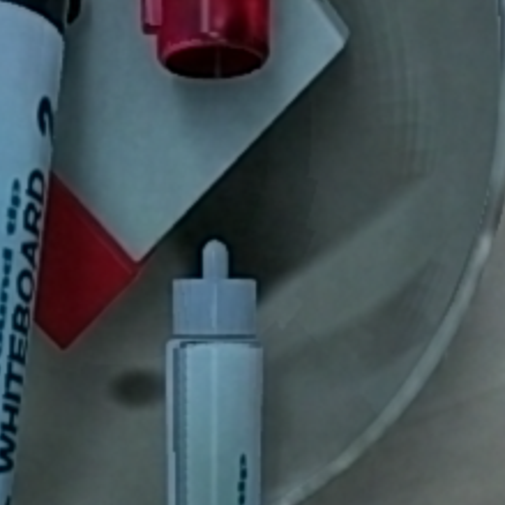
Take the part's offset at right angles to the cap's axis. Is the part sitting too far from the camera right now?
No
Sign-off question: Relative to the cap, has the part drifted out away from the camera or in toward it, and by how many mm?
In toward the camera, 2.2 mm
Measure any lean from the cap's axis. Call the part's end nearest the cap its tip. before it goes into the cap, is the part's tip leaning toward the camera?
yes
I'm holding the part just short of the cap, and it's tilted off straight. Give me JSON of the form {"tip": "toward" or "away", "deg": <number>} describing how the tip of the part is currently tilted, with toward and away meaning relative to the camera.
{"tip": "toward", "deg": 4}
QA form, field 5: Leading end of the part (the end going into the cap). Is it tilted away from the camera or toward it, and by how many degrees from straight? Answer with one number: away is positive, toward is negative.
-4°
